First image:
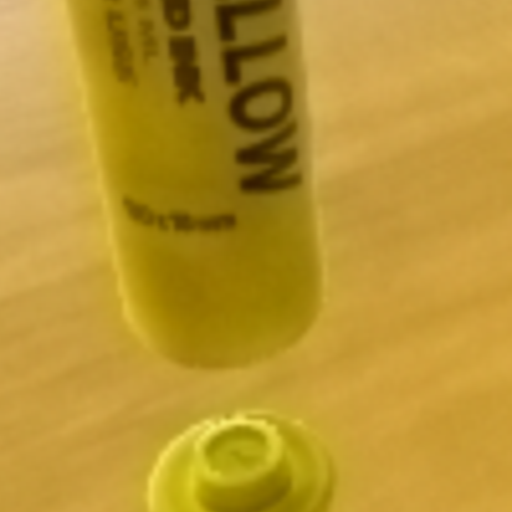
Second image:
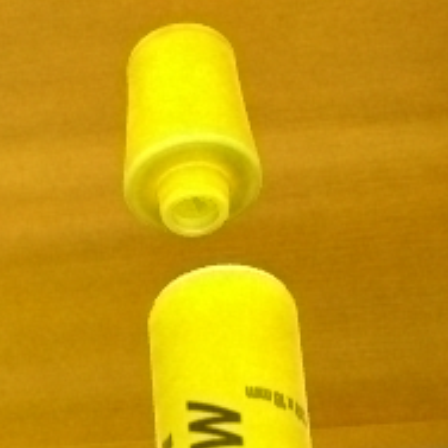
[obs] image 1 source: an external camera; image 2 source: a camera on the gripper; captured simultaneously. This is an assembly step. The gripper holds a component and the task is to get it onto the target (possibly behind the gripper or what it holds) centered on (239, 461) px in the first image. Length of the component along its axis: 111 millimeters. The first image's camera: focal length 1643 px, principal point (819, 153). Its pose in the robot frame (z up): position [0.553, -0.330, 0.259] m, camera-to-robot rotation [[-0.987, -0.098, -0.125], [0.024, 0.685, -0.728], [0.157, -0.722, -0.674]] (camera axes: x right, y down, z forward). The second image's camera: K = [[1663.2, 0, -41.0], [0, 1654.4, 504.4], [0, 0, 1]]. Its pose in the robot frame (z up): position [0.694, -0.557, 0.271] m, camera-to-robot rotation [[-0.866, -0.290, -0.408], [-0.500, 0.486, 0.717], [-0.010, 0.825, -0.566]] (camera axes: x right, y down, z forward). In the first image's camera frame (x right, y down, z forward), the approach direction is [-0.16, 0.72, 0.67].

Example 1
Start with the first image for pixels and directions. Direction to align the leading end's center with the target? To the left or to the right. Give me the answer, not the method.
left

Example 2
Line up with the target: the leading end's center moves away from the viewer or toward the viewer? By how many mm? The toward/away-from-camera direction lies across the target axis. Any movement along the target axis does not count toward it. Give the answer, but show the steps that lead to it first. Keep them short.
The first image: leading end at (228, 301), target at (239, 461)
The second image: leading end at (221, 310), target at (194, 205)
Let g be the gap along the axis, d the offset away from the first image's camera, and s the offset to the right in the first image
s ≈ 0.9 mm
In the first image it looks 15.1 mm out along the axis: 0.6 g + 0.8 d = 15.1
In the second image it looks 13.3 mm out along the axis: 0.72 g - 0.65 d + 0.26 s = 13.3
Solving: g = 21.0 mm, d = 3.1 mm
So: toward, 3.1 mm
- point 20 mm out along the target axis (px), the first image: (222, 335)
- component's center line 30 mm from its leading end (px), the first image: (194, 64)
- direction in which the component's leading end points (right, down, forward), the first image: [-0.15, 0.72, 0.68]
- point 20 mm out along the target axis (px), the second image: (205, 318)
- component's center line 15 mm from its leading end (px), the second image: (229, 404)
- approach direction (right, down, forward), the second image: [0.01, -0.82, 0.57]
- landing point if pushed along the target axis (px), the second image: (208, 189)
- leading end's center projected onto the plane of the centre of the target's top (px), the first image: (245, 435)
